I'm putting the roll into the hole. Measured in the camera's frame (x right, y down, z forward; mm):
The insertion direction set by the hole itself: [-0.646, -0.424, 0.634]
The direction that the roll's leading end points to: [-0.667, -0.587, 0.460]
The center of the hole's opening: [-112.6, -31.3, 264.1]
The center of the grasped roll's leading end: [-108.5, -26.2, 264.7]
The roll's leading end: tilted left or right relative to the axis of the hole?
left
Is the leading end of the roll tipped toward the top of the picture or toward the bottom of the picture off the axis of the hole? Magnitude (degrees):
up, 13 deg
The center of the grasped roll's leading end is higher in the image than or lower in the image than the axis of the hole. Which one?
lower
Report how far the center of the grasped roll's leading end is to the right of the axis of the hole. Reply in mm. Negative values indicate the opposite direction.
+2
